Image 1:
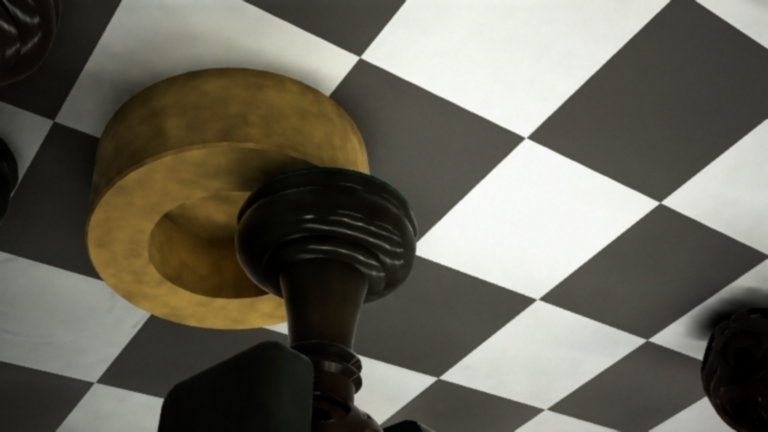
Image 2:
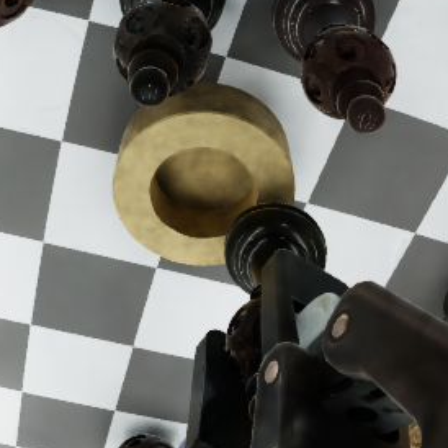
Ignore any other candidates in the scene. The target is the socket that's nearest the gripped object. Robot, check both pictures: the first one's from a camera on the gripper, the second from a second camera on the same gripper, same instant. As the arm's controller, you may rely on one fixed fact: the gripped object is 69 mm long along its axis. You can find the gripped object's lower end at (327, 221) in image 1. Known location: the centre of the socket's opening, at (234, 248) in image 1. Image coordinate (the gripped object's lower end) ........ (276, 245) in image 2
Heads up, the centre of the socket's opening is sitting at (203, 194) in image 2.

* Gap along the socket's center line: 9 mm
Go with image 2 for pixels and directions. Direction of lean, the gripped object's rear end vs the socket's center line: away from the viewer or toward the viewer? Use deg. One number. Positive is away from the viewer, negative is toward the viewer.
-7
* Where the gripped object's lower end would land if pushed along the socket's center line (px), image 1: (324, 181)
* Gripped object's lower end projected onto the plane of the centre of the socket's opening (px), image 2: (273, 227)
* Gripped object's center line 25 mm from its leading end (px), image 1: (315, 357)
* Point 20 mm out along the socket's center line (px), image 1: (233, 341)
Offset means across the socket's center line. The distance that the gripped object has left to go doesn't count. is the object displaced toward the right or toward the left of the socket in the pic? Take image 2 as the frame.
toward the right
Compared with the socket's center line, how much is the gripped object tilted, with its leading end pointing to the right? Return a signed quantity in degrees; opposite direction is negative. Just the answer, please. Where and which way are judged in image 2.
5
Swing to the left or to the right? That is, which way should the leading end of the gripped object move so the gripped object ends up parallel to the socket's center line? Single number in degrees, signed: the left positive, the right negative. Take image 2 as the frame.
5
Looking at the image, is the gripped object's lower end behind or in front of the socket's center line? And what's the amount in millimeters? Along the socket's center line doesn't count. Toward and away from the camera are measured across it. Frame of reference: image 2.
Behind, 13 mm
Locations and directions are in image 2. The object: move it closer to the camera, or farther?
Closer
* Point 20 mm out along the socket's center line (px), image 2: (202, 236)
